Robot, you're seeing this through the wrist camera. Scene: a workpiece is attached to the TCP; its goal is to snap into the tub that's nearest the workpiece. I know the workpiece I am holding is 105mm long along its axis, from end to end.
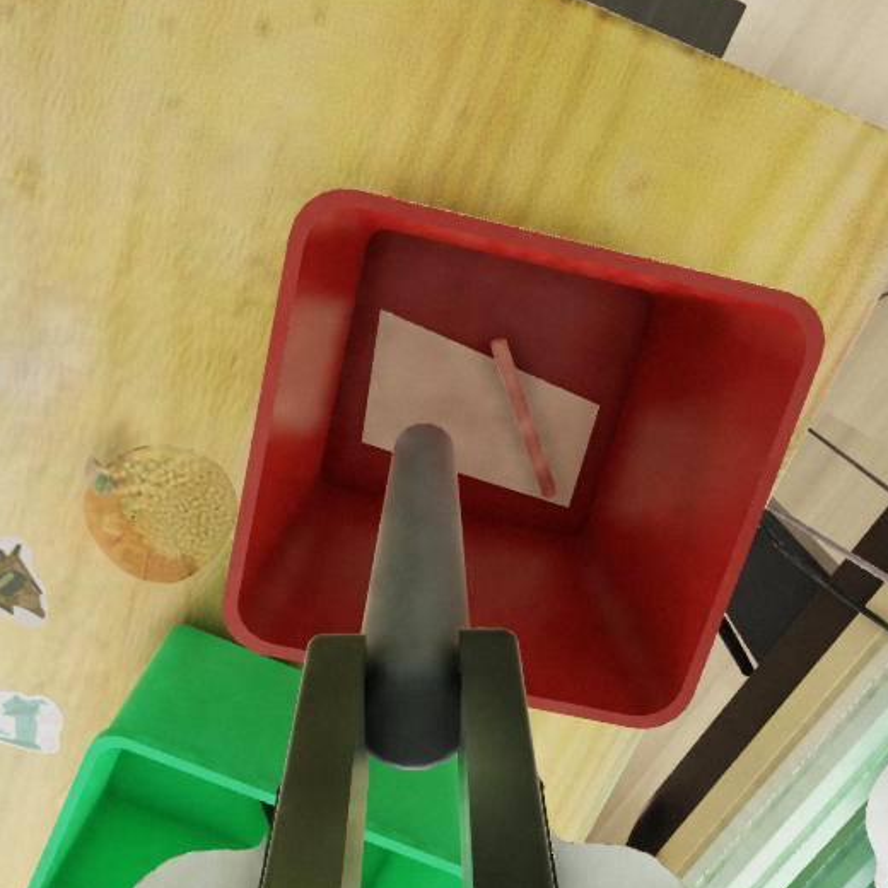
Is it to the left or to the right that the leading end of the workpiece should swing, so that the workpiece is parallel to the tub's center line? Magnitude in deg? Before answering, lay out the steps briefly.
Leading end at (424, 450)
50 mm back along its center line: (420, 532)
If it were straight, that would be at (420, 539)
The difference has a component of 1.2 px to the right
At about 5.18 px/mm, that's 1.2 / 5.18 = 0.2 mm
Its tail end leans asin(0.2 / 50) = 0° that way
Final answer: 0°
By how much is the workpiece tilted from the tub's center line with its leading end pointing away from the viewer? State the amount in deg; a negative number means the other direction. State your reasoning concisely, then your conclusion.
Leading end at (424, 450)
50 mm back along its center line: (420, 532)
If it were straight, that would be at (420, 539)
The difference has a component of 7.3 px toward the viewer
At about 4.76 px/mm, that's 7.3 / 4.76 = 1.5 mm
Its tail end leans asin(1.5 / 50) = 2° that way, so its leading end points away from the viewer
Final answer: 2
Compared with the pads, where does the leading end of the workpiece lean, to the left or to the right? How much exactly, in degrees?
Right, 1°
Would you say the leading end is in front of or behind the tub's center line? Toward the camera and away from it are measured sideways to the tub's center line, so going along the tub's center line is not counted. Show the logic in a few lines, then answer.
Leading end at (424, 450), tub at (508, 483)
Gap along the axis ≈ 4.7 mm
Pushed straight in, it lands at (424, 444)
Its miss has a component of 47.4 px toward the viewer
Scale that way ≈ 3.56 px/mm
Offset = 47.4 / 3.56 = 13.3 mm
Final answer: In front
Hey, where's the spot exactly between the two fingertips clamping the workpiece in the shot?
(413, 687)
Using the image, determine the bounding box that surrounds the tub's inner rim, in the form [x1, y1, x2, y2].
[233, 196, 821, 723]
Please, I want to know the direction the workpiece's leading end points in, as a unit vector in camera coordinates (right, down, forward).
[0.02, -0.23, 0.97]
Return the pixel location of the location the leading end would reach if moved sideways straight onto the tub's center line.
(509, 490)
